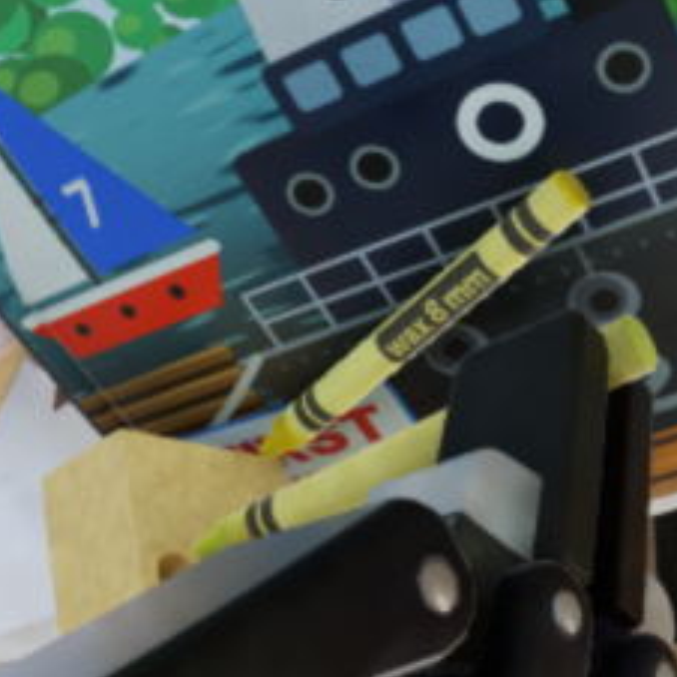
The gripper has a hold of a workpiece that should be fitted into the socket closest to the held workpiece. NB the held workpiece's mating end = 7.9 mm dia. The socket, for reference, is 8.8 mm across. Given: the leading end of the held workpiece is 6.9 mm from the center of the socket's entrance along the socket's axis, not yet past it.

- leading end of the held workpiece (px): (199, 552)
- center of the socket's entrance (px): (176, 574)
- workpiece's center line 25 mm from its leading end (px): (293, 511)
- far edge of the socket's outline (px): (191, 567)
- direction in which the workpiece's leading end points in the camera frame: [-0.78, 0.48, 0.41]
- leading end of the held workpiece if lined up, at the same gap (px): (199, 564)
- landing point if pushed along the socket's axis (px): (176, 563)
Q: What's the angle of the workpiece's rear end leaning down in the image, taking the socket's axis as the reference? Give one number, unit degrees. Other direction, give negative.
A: 1
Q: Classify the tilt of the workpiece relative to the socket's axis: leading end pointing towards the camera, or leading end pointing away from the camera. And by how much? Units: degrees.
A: 1° away
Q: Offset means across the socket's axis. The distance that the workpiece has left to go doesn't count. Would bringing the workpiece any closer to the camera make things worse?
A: No
